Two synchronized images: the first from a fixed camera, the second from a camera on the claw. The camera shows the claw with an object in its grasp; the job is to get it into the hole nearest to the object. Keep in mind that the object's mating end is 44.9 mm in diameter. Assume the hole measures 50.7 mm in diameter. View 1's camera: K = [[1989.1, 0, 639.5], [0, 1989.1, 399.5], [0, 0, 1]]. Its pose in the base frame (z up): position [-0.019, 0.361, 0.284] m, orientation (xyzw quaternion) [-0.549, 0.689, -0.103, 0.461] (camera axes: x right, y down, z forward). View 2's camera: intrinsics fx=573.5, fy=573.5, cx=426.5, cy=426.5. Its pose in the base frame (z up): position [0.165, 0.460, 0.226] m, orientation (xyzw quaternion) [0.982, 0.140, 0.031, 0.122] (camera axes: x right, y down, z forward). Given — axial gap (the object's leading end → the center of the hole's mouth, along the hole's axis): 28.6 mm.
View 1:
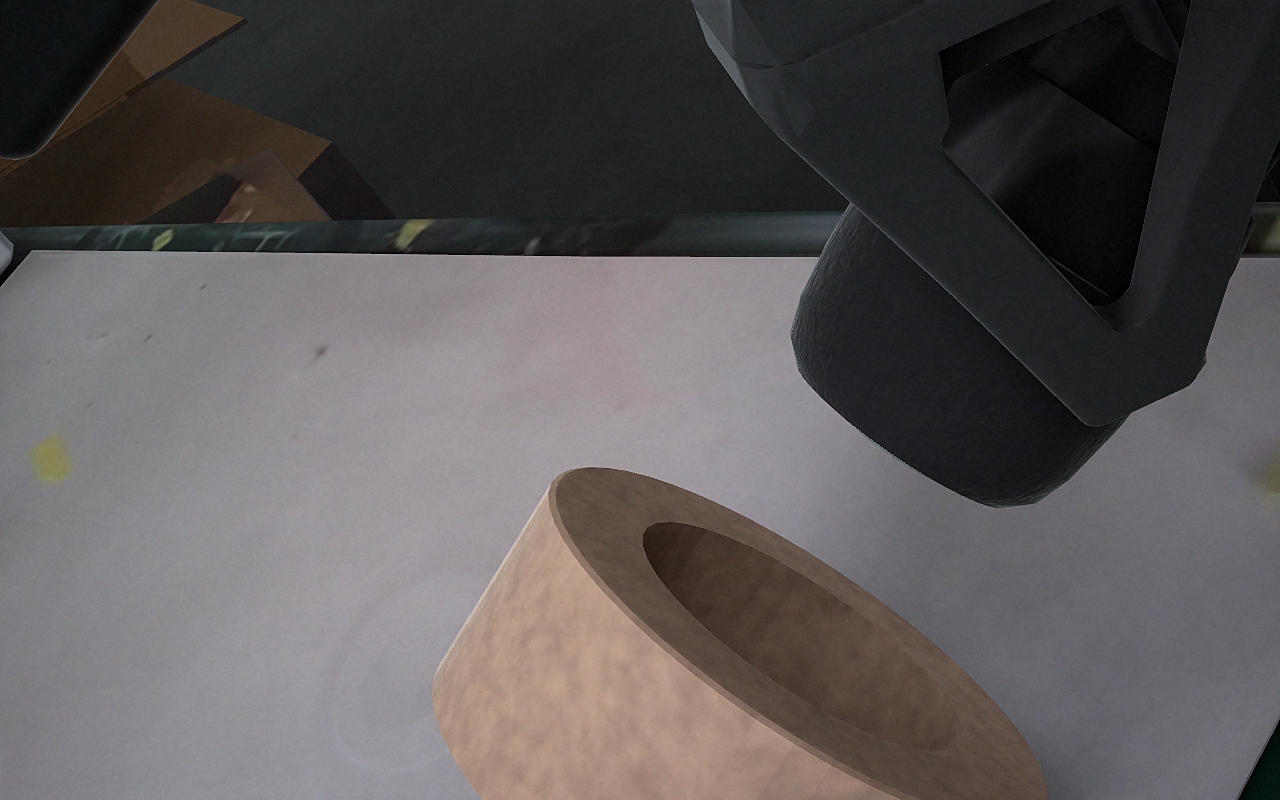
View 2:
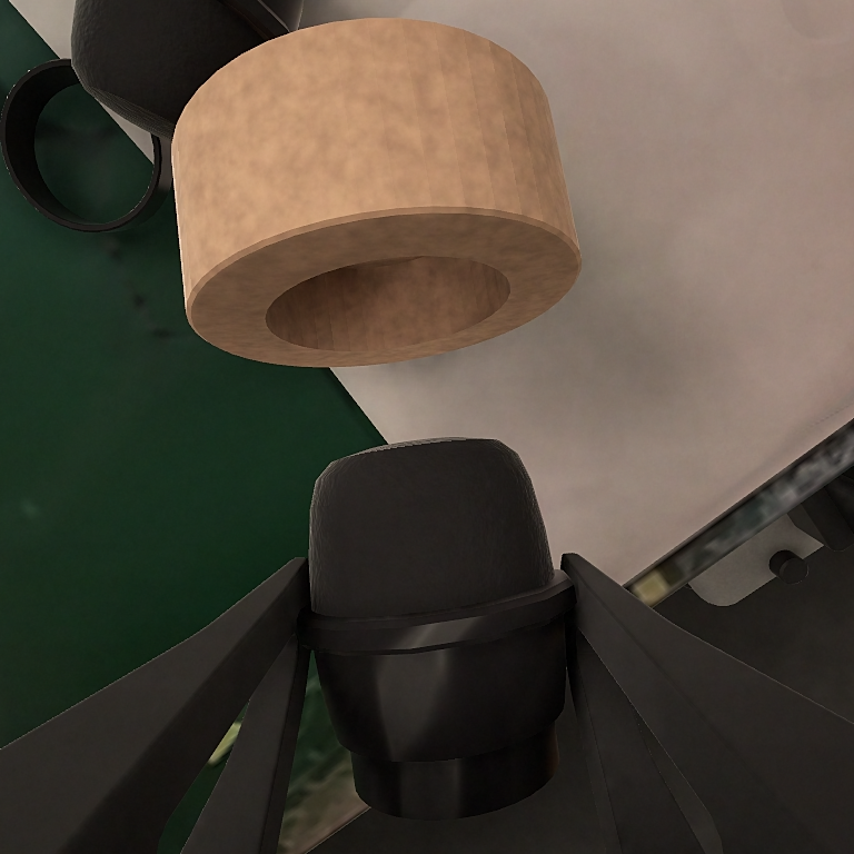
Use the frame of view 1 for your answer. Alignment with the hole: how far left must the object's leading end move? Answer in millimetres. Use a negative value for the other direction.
-4
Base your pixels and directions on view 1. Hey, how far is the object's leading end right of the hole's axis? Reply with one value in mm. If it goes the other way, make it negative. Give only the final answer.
-4
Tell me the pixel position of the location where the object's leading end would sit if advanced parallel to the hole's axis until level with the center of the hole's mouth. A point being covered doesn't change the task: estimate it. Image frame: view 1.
(777, 618)
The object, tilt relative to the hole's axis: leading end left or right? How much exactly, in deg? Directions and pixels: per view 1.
Left, 2°
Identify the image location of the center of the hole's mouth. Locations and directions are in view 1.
(802, 631)
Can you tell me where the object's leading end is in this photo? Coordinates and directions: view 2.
(414, 443)
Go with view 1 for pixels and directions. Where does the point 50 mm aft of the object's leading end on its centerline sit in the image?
(1117, 125)
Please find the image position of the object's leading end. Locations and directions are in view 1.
(892, 444)
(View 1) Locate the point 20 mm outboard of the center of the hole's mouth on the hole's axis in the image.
(882, 511)
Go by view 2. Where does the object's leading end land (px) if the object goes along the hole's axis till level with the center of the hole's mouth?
(393, 305)
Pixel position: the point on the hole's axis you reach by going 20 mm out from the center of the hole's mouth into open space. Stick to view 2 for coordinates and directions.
(404, 405)
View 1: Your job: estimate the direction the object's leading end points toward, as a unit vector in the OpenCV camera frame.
[-0.54, 0.81, 0.23]
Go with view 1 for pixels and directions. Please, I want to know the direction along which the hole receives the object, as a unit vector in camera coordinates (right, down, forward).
[-0.51, 0.83, 0.23]
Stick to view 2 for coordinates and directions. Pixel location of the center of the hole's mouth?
(390, 312)
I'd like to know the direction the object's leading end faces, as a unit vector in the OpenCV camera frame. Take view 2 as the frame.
[-0.13, -0.98, 0.13]
